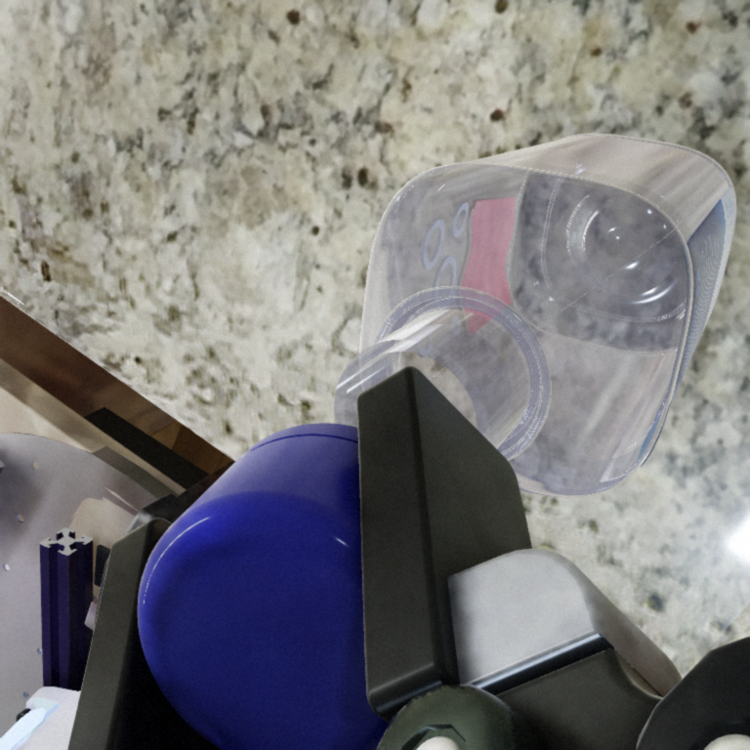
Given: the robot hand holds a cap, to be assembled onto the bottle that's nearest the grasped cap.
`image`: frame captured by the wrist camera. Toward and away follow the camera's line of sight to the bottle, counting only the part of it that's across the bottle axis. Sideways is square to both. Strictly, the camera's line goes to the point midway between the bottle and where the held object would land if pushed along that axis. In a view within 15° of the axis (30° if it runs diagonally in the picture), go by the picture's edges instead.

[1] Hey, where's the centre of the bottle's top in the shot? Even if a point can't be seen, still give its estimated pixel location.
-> x=408, y=421

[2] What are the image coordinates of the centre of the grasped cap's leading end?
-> x=337, y=547

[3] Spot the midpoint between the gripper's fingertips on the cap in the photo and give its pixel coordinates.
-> x=315, y=498

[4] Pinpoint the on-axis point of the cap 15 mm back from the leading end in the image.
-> x=295, y=614

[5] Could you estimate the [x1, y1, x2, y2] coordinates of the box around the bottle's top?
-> [333, 339, 489, 498]

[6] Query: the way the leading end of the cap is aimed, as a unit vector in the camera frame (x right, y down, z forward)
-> [0.25, -0.28, 0.93]

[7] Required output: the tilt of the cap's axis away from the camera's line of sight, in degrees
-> 32

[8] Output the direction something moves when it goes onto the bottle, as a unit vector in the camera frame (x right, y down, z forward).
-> [0.42, -0.28, 0.86]

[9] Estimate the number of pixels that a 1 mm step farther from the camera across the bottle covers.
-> 5.7

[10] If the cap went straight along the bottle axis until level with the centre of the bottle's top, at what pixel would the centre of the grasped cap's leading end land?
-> x=438, y=448

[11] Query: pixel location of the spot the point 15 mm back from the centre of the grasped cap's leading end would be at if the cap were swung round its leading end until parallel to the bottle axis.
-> x=271, y=612

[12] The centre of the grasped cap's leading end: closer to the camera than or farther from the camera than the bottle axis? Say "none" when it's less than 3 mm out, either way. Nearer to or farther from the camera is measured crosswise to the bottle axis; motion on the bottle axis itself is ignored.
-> none

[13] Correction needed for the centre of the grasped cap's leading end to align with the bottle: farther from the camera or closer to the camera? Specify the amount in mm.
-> 1 mm farther

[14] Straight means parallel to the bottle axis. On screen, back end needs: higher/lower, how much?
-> Higher, 7°

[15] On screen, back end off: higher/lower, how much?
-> Lower, 7°

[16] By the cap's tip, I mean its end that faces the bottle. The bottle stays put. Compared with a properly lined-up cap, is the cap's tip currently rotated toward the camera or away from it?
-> The tip is rotated 8° away from the camera.

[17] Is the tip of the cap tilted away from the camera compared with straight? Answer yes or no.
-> yes

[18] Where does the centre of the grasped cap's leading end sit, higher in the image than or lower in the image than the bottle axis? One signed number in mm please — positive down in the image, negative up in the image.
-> +6
